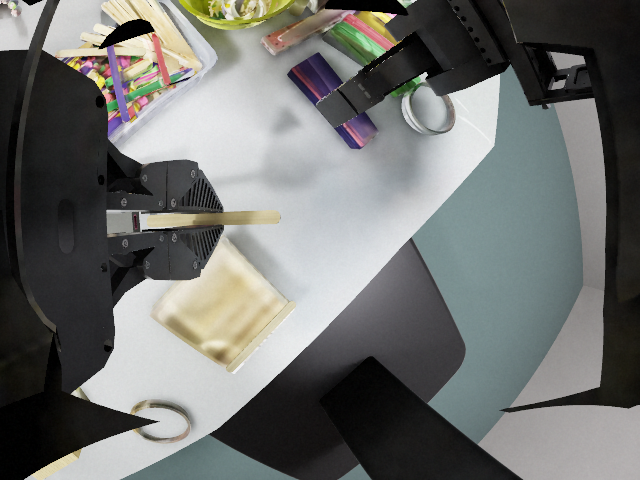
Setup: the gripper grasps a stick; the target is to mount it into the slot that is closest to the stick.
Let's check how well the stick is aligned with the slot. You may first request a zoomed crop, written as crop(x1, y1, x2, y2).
crop(100, 170, 200, 270)
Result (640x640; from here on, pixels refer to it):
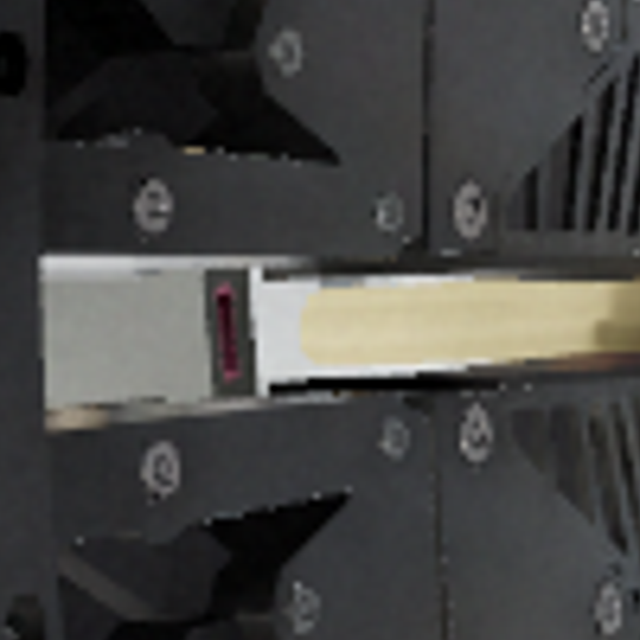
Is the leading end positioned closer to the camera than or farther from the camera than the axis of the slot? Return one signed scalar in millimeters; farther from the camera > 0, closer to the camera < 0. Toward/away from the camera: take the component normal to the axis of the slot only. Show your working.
Leading end at (302, 329), slot at (227, 332)
Gap along the axis ≈ 13.9 mm
Pushed straight in, it lands at (227, 332)
Its miss has a component of 0.3 px farther from the camera
Scale that way ≈ 5.15 px/mm
Offset = 0.3 / 5.15 = 0.1 mm
So: 0.1
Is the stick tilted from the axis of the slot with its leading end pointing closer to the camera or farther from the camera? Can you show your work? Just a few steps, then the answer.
If it were straight, the stick would be seen about 48° from end-on
It's seen about 53° from end-on
Its rear end leans 53 - 48 = 5° farther from the camera, so its leading end points closer to the camera
So: Closer
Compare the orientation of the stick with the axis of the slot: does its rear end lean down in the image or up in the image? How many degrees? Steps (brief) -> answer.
Leading end at (302, 329)
30 mm back along its center line: (498, 320)
If it were straight, that would be at (485, 320)
The difference has a component of 0.9 px down in the image
At about 8.55 px/mm, that's 0.9 / 8.55 = 0.1 mm
Its rear end leans asin(0.1 / 30) = 0° that way
So: 0°
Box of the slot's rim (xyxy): [217, 291, 237, 374]
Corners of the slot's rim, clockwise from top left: (217, 293), (230, 291), (237, 372), (224, 374)
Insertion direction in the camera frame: [-0.99, 0.00, 0.14]
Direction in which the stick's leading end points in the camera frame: [-1.00, 0.01, 0.05]
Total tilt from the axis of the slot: 5°
